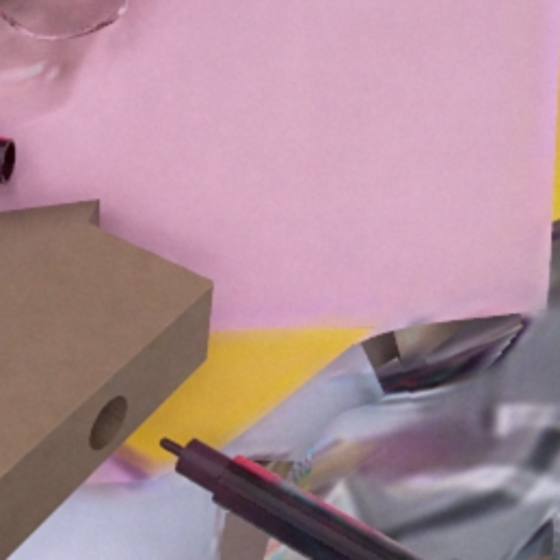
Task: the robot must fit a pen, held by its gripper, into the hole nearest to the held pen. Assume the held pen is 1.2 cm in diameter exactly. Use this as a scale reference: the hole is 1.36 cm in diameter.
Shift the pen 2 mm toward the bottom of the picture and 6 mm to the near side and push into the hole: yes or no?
Yes. It's already straight, so go ahead.
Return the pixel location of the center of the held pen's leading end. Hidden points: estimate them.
(160, 440)
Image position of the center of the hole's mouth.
(108, 423)
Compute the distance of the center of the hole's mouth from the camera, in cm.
19.0 cm
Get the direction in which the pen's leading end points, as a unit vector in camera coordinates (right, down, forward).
[-0.83, -0.43, 0.36]
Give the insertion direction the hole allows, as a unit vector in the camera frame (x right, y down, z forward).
[-0.83, -0.42, 0.37]
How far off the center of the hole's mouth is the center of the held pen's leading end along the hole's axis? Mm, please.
10 mm
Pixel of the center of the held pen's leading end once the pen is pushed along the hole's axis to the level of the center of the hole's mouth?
(123, 419)
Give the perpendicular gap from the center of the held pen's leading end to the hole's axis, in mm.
6 mm
